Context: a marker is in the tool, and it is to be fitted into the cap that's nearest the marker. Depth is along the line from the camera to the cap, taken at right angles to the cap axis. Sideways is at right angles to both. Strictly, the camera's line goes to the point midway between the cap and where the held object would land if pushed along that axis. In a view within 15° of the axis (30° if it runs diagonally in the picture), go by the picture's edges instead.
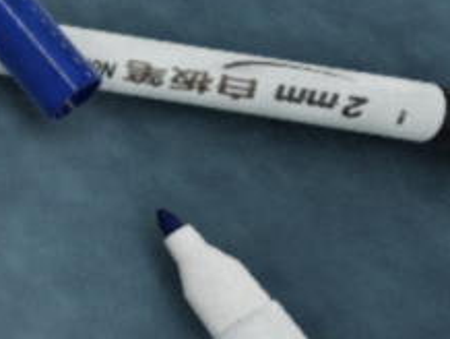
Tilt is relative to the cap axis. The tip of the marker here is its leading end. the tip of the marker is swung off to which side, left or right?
right

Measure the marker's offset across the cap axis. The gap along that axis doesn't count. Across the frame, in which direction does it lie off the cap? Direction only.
left

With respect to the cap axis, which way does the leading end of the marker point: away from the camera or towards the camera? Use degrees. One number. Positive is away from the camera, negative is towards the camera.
10.4

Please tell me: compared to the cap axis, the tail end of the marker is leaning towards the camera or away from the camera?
Towards

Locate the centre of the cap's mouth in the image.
(76, 100)

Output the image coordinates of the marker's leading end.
(159, 210)

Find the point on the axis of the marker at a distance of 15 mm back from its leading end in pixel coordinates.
(205, 271)

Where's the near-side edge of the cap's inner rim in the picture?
(72, 95)

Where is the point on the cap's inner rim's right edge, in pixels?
(99, 81)

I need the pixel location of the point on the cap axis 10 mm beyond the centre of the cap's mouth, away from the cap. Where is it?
(106, 134)

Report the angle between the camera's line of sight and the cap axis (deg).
77.8

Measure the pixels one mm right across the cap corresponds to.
4.5

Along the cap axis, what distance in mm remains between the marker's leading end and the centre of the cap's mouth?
29 mm

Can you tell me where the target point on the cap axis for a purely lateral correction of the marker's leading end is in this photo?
(165, 204)

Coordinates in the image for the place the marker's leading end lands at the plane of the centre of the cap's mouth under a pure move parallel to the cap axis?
(72, 107)

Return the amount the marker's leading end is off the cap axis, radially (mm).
3
